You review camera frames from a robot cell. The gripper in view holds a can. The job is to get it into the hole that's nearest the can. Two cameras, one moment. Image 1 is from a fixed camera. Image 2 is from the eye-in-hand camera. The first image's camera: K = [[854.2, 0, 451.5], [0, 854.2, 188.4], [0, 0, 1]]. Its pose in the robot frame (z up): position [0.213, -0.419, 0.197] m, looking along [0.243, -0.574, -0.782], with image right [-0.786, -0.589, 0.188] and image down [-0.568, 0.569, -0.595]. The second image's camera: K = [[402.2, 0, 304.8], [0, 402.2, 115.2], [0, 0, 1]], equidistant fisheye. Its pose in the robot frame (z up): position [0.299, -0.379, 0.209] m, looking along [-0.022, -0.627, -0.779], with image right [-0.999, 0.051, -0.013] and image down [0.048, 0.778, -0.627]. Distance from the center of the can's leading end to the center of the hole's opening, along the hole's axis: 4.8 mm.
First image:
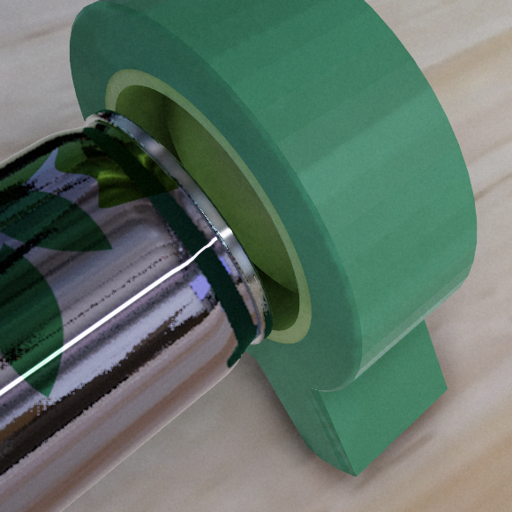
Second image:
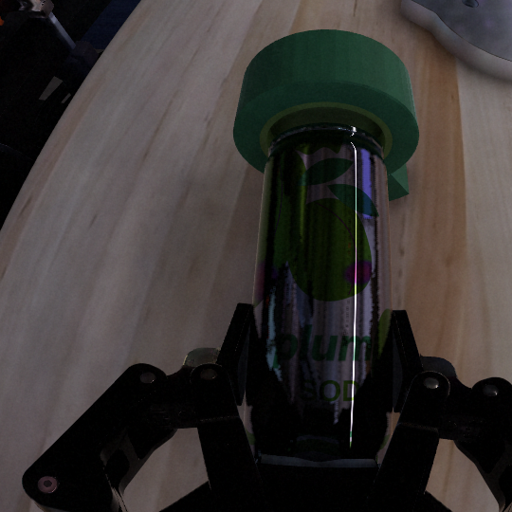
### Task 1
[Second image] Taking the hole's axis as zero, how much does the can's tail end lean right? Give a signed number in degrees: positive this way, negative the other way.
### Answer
0.3
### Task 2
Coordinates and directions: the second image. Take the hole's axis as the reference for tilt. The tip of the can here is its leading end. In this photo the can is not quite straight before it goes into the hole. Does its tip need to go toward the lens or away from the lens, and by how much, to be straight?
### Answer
Away from the lens, 3.9°
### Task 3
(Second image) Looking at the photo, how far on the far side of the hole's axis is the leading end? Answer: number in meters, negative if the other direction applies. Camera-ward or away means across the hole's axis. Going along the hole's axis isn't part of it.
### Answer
0.000
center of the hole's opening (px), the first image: (203,214)
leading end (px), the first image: (182,227)
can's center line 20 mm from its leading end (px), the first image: (88,293)
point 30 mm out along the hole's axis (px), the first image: (59,306)
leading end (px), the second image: (325,154)
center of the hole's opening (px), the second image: (325,145)
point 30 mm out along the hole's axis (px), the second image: (324,204)
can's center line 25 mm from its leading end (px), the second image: (325,205)
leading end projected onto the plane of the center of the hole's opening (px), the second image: (326,145)
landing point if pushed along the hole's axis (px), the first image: (203,214)
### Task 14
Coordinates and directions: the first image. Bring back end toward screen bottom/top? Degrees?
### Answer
Toward screen top, 2.2°
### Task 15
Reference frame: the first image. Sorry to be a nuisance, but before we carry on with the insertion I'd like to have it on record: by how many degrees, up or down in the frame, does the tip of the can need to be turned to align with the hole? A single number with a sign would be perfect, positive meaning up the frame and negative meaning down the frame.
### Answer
-2.2°
